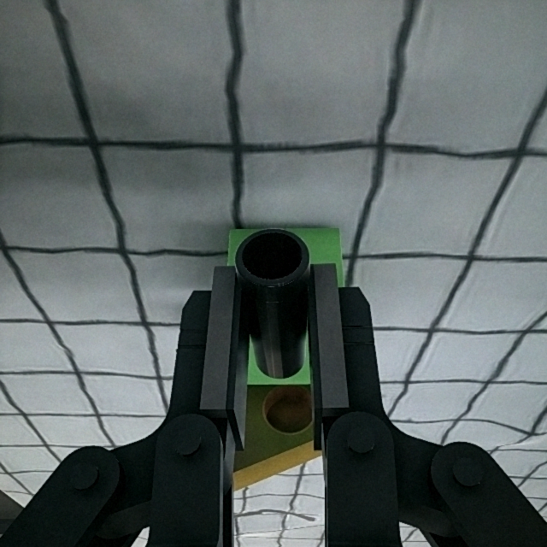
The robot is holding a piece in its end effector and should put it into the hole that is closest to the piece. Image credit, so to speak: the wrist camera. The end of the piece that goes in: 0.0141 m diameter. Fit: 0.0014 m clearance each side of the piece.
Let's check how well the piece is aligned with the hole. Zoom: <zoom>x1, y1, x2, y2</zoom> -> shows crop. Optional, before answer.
<zoom>160, 207, 500, 547</zoom>
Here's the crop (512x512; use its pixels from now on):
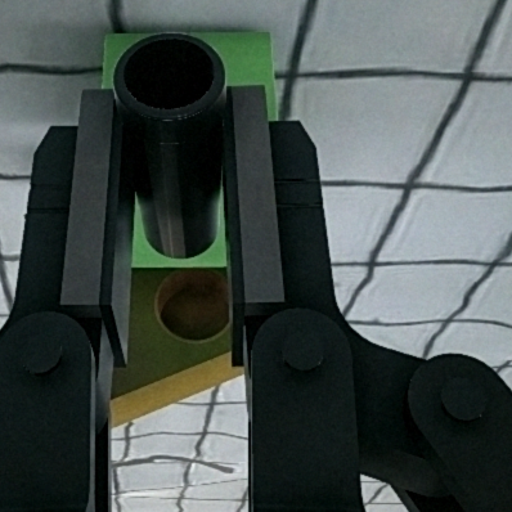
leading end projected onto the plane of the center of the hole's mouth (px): [187, 322]
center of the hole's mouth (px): [195, 303]

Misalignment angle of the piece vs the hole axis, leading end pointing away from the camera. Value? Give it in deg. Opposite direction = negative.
-2.2

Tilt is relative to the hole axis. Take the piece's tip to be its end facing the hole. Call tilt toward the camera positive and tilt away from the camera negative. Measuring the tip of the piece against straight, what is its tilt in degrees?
+2.2°

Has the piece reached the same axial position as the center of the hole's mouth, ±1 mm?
no
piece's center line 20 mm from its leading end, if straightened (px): [177, 168]

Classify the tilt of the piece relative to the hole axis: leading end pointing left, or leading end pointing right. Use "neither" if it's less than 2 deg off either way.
neither

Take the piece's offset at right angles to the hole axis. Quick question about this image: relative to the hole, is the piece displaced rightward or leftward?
It's displaced leftward.

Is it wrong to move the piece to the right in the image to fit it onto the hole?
No
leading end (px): [181, 226]
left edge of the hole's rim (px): [157, 305]
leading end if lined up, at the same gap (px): [190, 205]

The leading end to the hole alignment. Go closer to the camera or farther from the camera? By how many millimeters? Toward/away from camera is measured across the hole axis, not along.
4.3 mm farther

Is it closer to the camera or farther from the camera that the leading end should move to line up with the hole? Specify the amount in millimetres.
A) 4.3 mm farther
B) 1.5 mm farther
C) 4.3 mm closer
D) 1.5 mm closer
A
